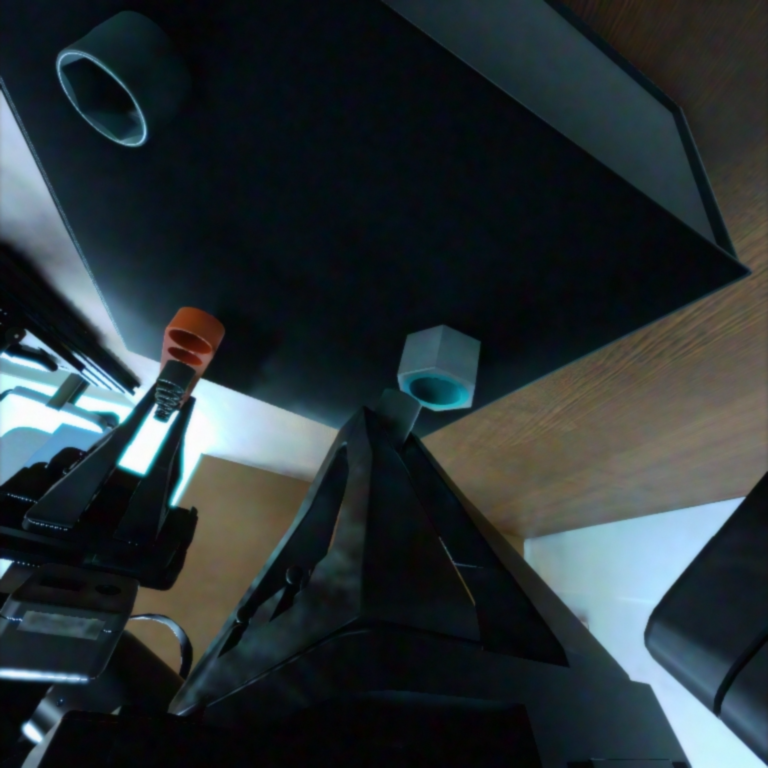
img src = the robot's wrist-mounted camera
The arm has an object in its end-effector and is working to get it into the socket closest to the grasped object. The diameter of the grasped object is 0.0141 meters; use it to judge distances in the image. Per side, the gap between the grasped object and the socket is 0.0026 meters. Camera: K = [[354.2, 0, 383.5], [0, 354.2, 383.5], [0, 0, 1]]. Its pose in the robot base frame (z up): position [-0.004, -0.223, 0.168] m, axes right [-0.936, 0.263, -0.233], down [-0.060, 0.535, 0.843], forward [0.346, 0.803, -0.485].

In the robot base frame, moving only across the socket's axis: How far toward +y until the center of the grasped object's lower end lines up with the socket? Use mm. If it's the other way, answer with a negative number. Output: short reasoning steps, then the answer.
Move to the right ≈ 10.5 mm, along [-0.96, 0.28, 0.00]
Move further from the camera ≈ 3.7 mm, along [0.28, 0.96, 0.00]
y: 10.5 × 0.28 + 3.7 × 0.96 = 6.5 mm
So: 6.5
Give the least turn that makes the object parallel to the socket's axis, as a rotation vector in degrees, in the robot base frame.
[10, -16, 0]
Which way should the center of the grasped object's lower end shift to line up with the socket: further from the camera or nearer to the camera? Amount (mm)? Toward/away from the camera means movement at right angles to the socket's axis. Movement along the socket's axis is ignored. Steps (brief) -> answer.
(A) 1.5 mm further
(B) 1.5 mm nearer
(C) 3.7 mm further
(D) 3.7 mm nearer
Leading end at (403, 396), socket at (435, 391)
Gap along the axis ≈ 6.6 mm
Pushed straight in, it lands at (407, 380)
Its miss has a component of 5.2 px nearer to the camera
Scale that way ≈ 1.39 px/mm
Offset = 5.2 / 1.39 = 3.7 mm
So: C
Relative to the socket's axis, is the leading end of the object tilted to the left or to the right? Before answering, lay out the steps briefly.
Leading end at (403, 396)
10 mm back along its center line: (391, 422)
If it were straight, that would be at (397, 422)
The difference has a component of 6.2 px to the left
At about 2.97 px/mm, that's 6.2 / 2.97 = 2.1 mm
Its back end leans asin(2.1 / 10) = 12° that way, so its leading end points to the right
So: Right
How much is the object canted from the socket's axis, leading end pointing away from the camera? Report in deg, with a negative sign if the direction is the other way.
-14
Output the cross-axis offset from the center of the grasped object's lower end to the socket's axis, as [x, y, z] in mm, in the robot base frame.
[-9.0, 6.5, 0.0]
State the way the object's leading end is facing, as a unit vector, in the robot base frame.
[-0.27, -0.17, -0.95]
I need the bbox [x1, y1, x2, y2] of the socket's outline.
[409, 377, 462, 405]
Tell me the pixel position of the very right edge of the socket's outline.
(461, 397)
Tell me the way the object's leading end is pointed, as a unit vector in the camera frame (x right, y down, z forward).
[0.43, -0.87, 0.23]
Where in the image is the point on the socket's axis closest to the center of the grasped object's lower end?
(432, 407)
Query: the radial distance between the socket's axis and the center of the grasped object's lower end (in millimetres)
11.1 mm
